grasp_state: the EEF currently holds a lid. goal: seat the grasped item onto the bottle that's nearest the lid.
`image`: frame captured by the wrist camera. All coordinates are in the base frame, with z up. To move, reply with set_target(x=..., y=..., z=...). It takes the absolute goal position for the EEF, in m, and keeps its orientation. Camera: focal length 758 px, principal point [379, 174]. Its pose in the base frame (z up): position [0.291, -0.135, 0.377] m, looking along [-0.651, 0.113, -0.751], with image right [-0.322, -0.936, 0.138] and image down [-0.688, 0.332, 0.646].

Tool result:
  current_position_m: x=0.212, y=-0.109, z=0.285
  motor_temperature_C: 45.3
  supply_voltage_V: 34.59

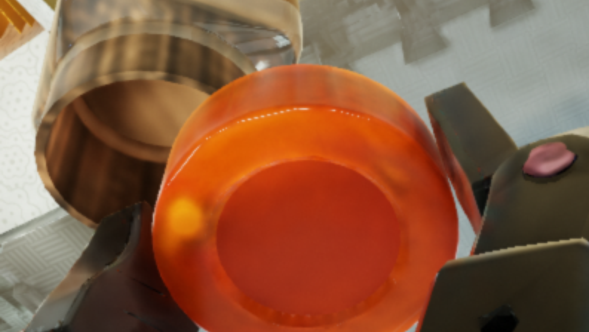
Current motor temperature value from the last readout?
45.3 C

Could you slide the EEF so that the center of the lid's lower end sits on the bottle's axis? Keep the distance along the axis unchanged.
set_target(x=0.221, y=-0.086, z=0.285)

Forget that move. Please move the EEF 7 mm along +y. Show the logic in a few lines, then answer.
Now at x=0.212, y=-0.109, z=0.285
Move by x=0.000, y=0.007, z=0.000
x: 0.212 + 0.000 = 0.212
y: -0.109 + 0.007 = -0.102
z: 0.285 + 0.000 = 0.285
=> set_target(x=0.212, y=-0.102, z=0.285)
